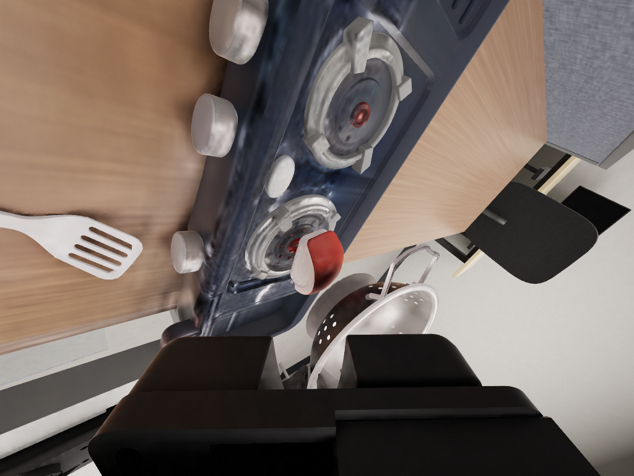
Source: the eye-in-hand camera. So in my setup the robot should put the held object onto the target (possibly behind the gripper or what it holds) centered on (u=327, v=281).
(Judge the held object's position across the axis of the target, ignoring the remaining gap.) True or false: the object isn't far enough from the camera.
False
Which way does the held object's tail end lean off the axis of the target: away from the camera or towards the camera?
Towards
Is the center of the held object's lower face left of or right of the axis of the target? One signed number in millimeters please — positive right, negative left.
-3
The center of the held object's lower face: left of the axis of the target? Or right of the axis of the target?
Left
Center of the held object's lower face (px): (343, 307)
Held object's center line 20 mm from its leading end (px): (361, 328)
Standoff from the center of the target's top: 20 mm
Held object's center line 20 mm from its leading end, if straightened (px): (362, 331)
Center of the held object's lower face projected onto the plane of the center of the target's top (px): (325, 286)
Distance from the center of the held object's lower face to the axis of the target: 7 mm
